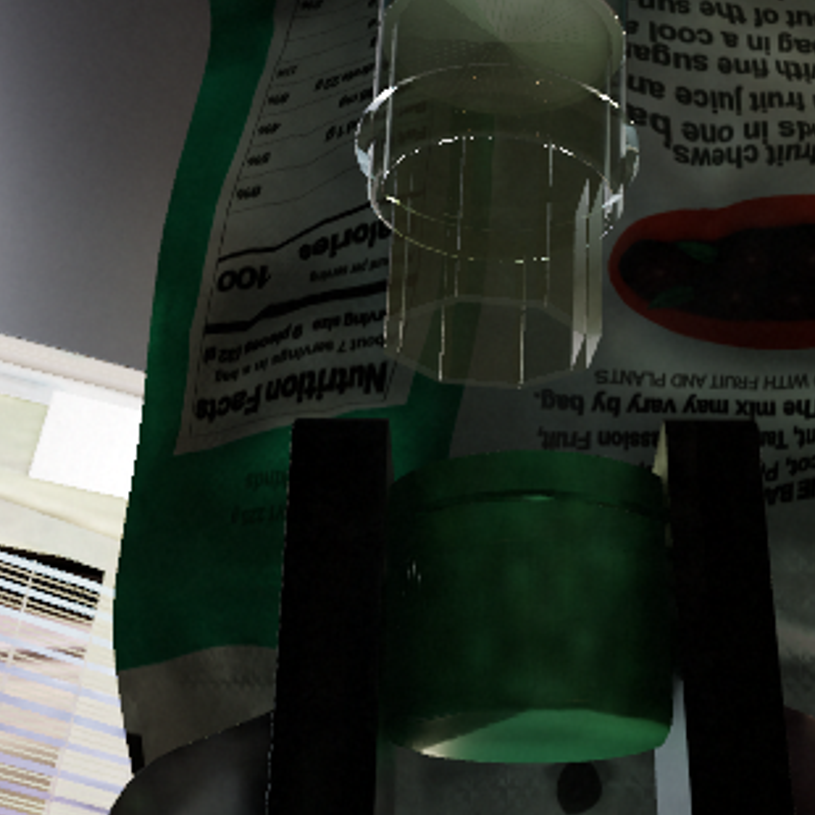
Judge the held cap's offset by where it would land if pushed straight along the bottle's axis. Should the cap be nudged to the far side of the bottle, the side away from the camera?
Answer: Yes
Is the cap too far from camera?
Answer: No
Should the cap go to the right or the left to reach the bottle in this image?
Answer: The left
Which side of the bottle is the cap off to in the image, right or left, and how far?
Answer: Right, 4.1 mm
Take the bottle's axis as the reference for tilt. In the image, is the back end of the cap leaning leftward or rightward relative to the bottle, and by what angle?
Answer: Rightward, 2°
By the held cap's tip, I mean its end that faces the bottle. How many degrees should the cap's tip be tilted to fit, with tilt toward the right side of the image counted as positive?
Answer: 2°
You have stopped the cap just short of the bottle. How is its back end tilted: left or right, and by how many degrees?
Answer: Right, 2°
